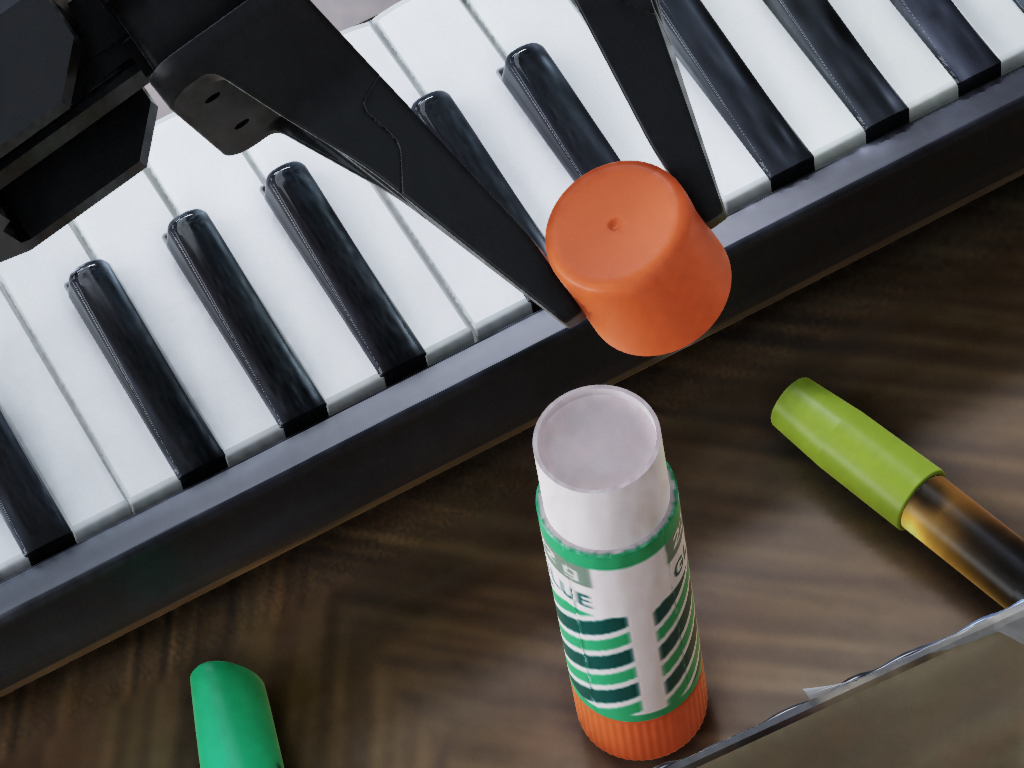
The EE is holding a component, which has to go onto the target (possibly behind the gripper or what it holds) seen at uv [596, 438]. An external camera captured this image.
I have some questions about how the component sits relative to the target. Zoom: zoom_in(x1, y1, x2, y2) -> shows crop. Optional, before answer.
zoom_in(410, 90, 910, 590)
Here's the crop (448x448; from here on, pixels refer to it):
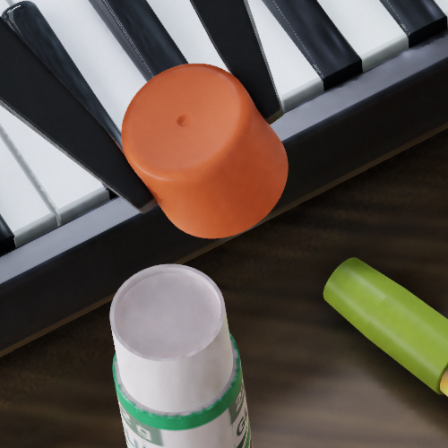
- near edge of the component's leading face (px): (234, 235)
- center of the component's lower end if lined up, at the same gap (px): (149, 206)
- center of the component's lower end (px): (223, 178)
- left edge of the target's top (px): (109, 321)
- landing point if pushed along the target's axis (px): (238, 284)
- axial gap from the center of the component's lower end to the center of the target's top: 37 mm

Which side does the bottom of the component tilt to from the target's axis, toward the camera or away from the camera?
away
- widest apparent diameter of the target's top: 116 px
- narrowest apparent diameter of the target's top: 97 px
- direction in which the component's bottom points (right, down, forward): [0.35, 0.44, 0.83]
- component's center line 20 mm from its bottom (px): (189, 128)
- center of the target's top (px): (167, 312)
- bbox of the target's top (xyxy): [109, 263, 225, 361]

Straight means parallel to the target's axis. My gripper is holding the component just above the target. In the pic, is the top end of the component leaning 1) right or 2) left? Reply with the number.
2

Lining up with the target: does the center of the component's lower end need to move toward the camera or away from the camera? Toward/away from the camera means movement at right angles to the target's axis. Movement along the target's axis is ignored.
toward

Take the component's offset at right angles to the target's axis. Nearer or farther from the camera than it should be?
farther
